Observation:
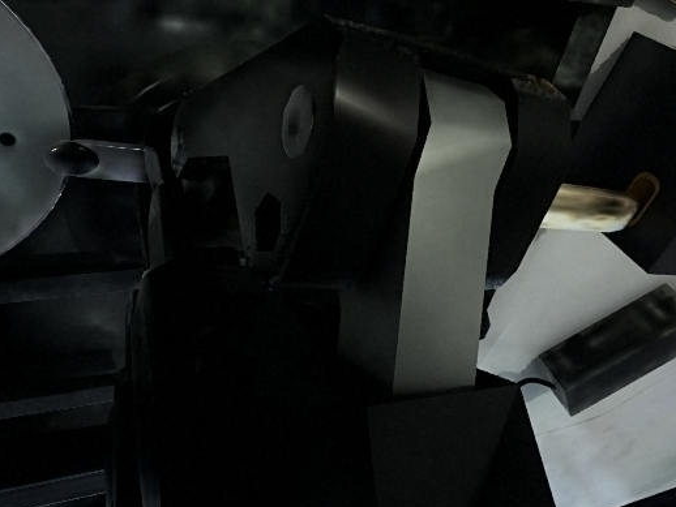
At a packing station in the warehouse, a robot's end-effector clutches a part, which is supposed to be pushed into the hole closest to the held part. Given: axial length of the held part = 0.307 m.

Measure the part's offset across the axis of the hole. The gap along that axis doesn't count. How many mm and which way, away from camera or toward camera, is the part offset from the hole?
3 mm away from the camera.

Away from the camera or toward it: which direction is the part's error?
Away from the camera.

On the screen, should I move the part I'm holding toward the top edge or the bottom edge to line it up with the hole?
top

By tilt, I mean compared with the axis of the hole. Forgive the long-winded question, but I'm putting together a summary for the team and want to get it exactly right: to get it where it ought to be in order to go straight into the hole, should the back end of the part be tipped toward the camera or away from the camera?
Away
